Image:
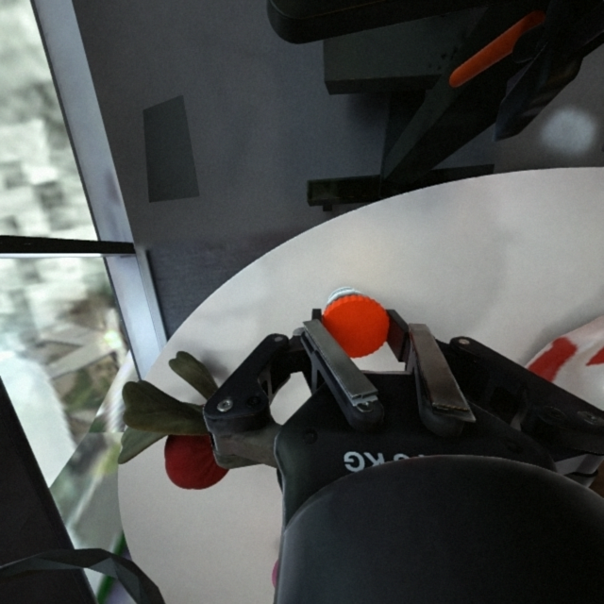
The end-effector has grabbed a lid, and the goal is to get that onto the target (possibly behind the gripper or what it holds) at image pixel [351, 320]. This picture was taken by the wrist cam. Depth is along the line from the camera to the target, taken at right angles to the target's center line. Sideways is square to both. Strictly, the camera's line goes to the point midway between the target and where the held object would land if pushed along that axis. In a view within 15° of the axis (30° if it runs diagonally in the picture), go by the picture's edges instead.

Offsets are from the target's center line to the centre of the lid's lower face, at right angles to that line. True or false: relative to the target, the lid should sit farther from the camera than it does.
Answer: False

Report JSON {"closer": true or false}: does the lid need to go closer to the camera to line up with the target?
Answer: {"closer": true}

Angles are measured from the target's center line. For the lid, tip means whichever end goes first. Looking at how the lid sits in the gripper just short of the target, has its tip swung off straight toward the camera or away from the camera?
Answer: Its tip has swung 13° toward the camera.
